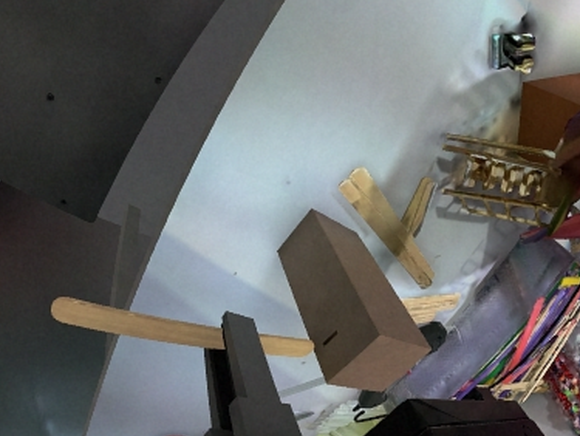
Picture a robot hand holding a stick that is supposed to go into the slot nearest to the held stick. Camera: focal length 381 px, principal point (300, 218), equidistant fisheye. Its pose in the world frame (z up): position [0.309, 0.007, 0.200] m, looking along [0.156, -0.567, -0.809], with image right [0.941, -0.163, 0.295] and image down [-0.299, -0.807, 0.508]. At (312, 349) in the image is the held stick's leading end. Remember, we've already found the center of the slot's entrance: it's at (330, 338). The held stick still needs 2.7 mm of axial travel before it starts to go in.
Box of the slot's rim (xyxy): [322, 329, 338, 347]
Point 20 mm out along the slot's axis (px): (299, 330)
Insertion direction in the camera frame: [0.76, 0.39, 0.52]
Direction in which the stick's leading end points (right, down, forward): [0.75, 0.28, 0.59]
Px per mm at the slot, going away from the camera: 1.4
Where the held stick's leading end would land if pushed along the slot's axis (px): (316, 350)
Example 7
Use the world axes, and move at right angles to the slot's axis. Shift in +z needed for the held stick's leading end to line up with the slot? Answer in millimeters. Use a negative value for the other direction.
1
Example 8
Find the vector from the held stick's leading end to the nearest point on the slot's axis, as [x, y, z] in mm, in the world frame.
[7.9, 7.3, 1.4]
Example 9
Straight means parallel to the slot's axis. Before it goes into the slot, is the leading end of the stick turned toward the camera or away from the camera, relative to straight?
away
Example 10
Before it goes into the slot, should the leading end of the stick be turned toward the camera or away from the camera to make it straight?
toward
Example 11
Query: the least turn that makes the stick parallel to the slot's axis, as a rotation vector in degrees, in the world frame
[-5, -4, -4]
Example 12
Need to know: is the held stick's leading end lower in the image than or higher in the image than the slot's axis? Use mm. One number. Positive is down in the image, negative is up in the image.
7
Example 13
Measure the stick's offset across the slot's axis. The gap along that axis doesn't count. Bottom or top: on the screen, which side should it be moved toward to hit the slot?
top
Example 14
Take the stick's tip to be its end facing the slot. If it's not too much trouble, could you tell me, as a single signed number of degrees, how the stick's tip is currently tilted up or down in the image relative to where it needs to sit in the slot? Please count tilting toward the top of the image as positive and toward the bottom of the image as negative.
+6.8°
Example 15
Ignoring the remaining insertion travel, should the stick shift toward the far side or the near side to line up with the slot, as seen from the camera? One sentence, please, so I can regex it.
It should shift toward the near side.
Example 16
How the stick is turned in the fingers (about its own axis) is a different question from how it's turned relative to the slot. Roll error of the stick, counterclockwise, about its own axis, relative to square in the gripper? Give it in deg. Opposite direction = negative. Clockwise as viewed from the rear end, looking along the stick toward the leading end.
7.4
